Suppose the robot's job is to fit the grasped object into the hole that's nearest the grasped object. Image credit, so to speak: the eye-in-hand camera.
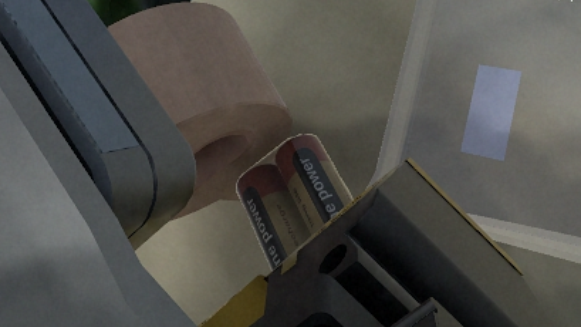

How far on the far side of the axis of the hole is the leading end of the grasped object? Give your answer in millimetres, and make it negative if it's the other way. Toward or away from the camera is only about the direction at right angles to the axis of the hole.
+10.3
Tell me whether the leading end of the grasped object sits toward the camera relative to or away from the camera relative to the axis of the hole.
away
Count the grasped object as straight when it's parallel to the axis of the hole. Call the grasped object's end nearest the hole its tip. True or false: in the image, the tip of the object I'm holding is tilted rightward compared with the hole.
True
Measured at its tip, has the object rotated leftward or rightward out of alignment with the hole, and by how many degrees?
Rightward, 3°
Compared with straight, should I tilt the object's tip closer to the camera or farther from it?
Closer to the camera.
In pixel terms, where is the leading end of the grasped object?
(275, 160)
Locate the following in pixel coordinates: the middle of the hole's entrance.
(197, 170)
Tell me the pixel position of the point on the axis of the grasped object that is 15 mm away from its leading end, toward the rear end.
(297, 202)
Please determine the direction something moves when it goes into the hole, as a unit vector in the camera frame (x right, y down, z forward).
[-0.45, -0.74, 0.50]
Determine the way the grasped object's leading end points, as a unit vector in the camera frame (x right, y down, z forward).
[-0.37, -0.65, 0.66]
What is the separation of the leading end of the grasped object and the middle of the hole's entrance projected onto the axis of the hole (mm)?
4.6 mm
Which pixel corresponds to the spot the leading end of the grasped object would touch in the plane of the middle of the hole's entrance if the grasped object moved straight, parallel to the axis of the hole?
(268, 147)
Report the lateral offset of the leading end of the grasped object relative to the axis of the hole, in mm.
23.1 mm
